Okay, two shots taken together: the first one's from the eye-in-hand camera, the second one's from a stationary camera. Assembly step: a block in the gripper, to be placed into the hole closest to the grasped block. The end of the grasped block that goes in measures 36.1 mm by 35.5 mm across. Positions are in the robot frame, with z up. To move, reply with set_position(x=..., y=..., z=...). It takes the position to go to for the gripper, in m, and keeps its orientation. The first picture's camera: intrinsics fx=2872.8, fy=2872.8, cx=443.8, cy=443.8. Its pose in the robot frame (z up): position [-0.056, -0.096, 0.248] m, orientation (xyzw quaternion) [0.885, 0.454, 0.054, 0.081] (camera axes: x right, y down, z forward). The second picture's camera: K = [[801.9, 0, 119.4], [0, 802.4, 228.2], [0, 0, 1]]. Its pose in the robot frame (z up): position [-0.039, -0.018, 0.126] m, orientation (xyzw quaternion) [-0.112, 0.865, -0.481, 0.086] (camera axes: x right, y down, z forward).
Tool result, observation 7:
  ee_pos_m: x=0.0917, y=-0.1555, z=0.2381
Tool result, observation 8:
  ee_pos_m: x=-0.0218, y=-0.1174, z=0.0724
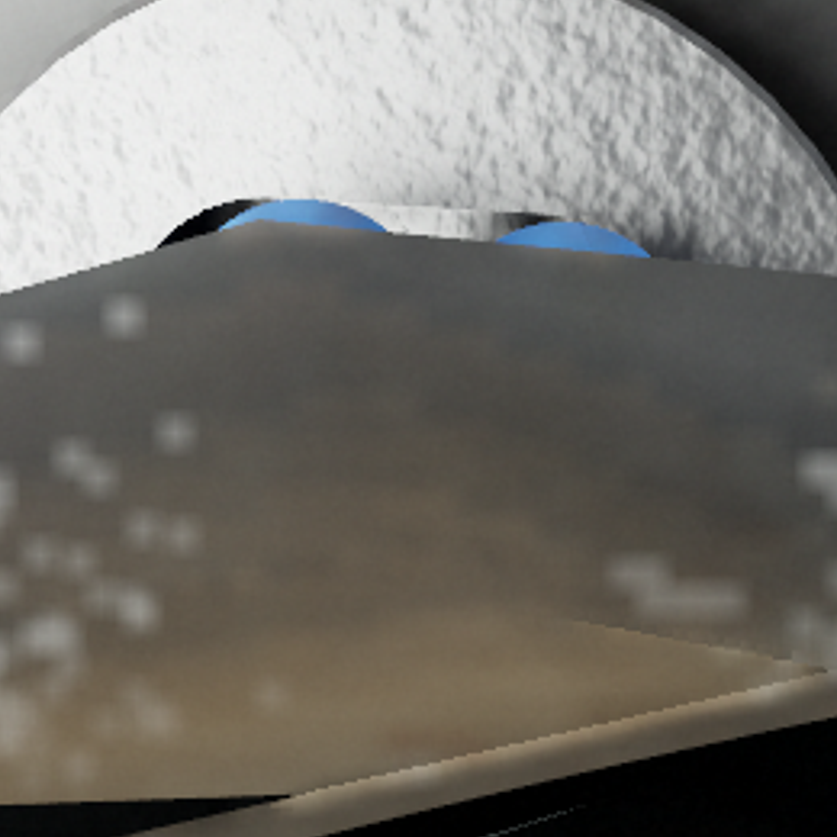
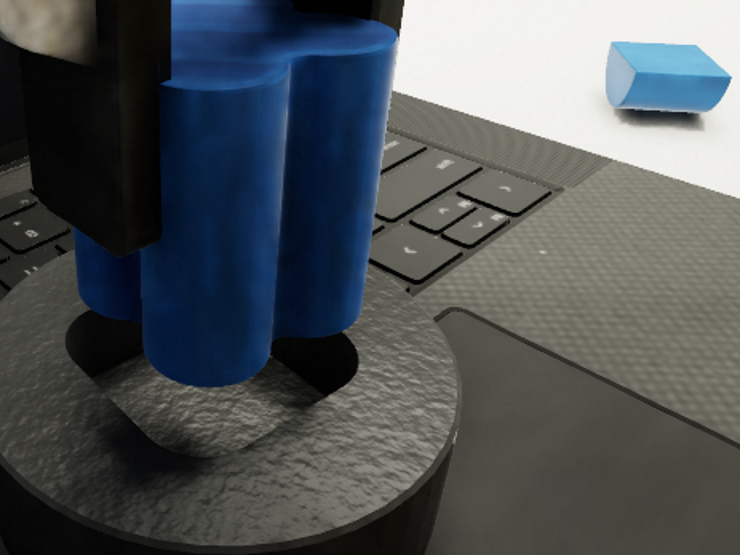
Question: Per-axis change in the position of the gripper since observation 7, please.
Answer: x=-0.1135, y=0.0381, z=-0.1657
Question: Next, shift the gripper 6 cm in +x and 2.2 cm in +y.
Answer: set_position(x=0.0382, y=-0.0954, z=0.0724)
